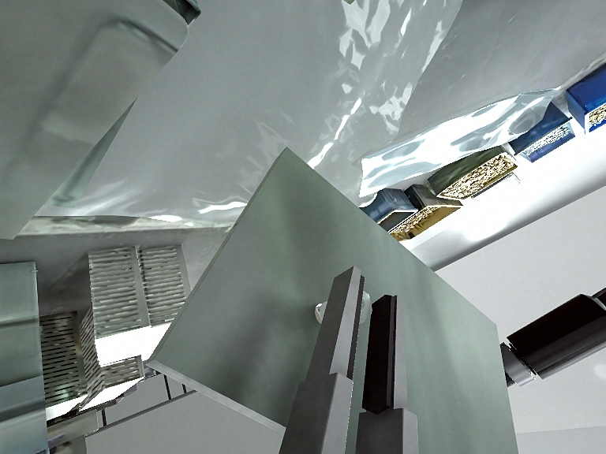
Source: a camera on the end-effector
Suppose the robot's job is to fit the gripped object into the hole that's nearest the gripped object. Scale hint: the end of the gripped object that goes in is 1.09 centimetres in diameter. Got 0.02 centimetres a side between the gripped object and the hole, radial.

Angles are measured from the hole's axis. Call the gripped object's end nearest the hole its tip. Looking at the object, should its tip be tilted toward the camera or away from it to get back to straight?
toward

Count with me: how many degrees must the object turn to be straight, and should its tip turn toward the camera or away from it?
6.7 degrees, toward the camera.
